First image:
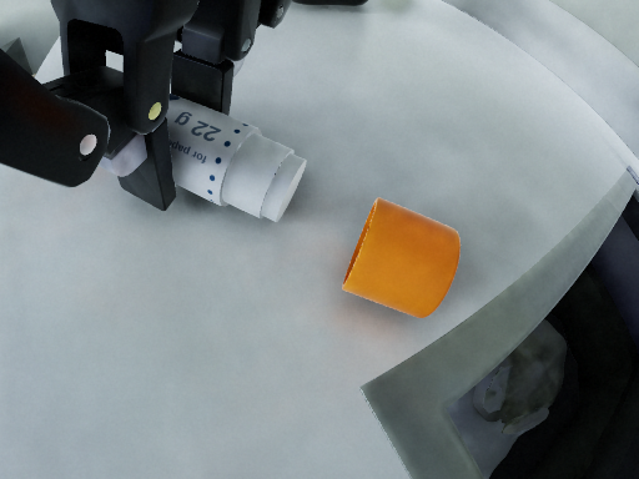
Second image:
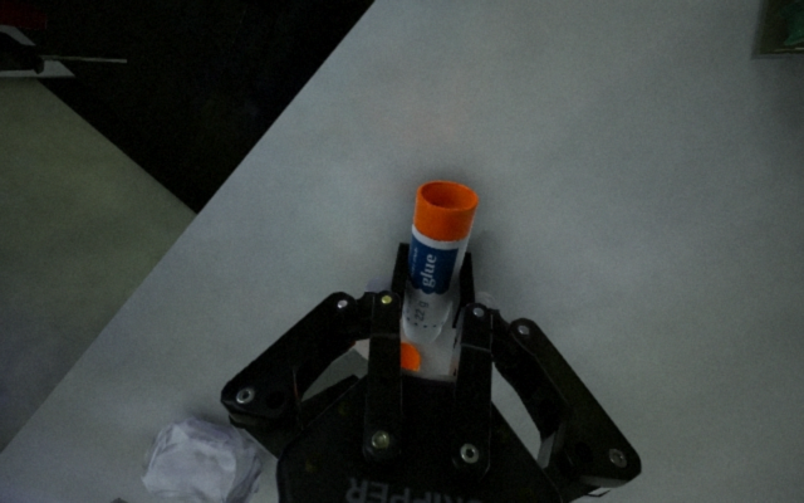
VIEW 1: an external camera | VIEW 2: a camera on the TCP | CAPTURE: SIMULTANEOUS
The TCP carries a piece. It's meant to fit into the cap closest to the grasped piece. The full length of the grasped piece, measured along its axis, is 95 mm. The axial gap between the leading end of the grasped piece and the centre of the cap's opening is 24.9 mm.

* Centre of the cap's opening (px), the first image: (359, 243)
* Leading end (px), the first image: (291, 191)
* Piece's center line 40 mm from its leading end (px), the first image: (185, 142)
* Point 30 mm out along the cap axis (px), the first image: (261, 205)
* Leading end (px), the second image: (421, 329)
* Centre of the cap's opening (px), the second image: (400, 357)
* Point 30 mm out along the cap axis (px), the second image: (405, 323)
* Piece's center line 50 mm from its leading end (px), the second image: (432, 271)
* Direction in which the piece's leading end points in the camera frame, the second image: [-0.09, 0.78, 0.62]
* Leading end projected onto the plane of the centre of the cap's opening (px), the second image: (415, 357)
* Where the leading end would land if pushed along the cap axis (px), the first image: (367, 219)
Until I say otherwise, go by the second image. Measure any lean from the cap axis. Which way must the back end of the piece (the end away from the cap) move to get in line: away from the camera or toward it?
Away from the camera
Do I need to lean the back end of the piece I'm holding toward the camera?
No.
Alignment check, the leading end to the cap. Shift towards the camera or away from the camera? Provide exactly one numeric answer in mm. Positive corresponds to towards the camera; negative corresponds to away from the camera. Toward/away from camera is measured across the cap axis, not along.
2.6
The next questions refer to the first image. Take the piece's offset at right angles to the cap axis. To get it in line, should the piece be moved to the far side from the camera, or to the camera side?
To the camera side, 8.0 mm.
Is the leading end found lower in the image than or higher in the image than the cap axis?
Higher
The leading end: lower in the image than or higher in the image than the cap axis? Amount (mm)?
Higher, 7.1 mm
